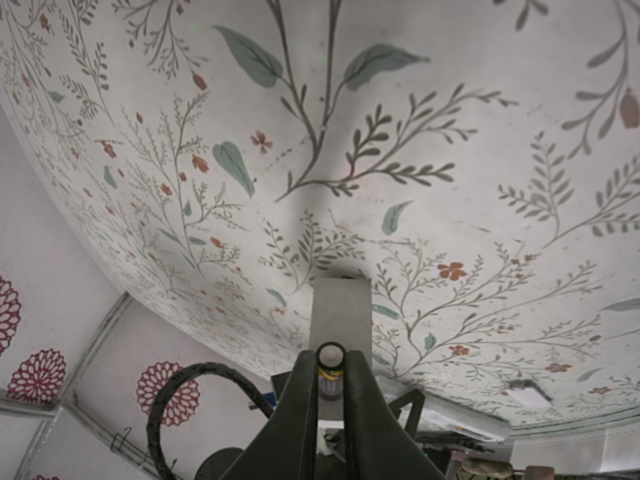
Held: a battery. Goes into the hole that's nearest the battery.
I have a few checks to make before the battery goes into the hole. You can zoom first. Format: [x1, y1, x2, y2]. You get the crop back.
[280, 360, 380, 460]
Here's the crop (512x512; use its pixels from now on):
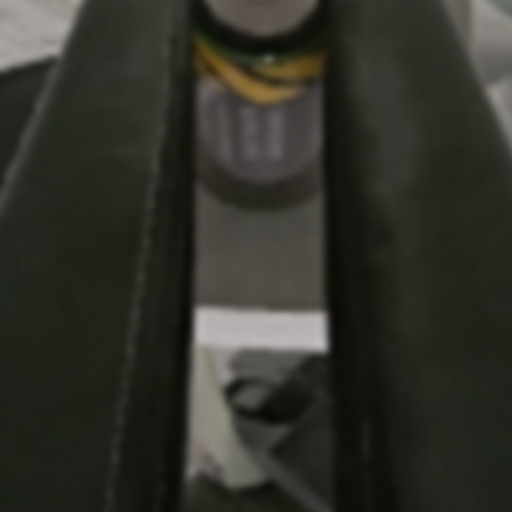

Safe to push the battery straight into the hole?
Yes. It's lined up and straight, so guide it straight in.

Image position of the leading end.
(262, 126)

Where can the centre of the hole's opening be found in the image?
(264, 130)

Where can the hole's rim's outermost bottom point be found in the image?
(265, 212)

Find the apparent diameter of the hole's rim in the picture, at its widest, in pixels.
172 px

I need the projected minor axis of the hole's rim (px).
161 px

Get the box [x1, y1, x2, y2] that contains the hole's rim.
[178, 50, 349, 212]

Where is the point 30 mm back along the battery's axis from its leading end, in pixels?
(262, 35)

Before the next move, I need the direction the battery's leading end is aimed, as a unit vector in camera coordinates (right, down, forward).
[0.03, 0.62, 0.78]

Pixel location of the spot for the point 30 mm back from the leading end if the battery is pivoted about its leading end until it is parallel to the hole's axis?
(262, 39)

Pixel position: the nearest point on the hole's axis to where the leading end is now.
(264, 109)

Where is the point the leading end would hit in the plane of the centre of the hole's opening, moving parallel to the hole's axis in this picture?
(262, 146)

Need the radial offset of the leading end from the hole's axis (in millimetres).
2 mm
